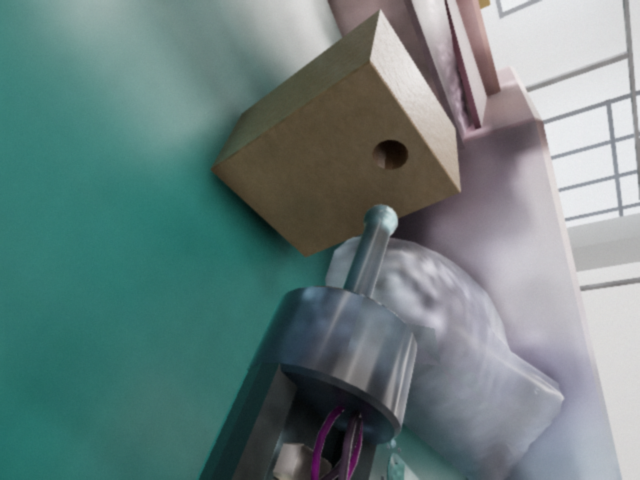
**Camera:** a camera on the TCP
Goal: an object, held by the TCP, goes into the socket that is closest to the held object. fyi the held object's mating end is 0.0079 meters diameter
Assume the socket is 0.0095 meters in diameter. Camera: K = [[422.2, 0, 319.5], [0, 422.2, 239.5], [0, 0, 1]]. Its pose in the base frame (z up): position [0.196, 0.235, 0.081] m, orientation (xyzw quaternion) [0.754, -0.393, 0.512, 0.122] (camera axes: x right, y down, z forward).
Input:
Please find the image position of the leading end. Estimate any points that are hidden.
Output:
[384, 210]
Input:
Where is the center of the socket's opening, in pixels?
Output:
[390, 155]
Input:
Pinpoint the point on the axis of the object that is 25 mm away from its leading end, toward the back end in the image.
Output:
[355, 295]
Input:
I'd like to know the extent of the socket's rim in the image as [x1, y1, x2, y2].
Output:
[372, 139, 408, 169]
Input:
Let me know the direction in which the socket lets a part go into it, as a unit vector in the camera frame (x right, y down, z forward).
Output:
[0.17, -0.72, 0.68]
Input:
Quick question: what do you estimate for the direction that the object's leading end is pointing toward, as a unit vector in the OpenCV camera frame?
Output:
[0.32, -0.72, 0.62]
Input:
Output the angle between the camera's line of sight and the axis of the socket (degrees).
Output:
35
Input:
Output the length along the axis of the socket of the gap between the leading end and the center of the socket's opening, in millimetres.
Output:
21
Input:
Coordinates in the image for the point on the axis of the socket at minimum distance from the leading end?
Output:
[385, 207]
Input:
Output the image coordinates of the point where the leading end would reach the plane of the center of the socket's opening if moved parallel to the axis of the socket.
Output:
[389, 157]
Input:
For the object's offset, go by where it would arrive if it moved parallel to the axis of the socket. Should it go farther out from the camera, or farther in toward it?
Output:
Farther in toward the camera, 1 mm.
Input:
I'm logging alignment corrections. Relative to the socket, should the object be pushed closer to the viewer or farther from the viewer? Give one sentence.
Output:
It should be pushed closer to the viewer.
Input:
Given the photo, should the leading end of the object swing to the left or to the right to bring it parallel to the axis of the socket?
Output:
left
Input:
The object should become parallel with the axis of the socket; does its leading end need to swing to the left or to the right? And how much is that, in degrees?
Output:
9 degrees left
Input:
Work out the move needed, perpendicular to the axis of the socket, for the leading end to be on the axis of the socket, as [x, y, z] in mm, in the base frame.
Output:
[0.0, 0.7, 0.6]
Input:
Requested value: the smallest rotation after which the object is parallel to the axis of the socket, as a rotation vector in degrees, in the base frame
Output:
[0, 9, 2]
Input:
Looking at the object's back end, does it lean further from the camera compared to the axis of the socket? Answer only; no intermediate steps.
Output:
yes
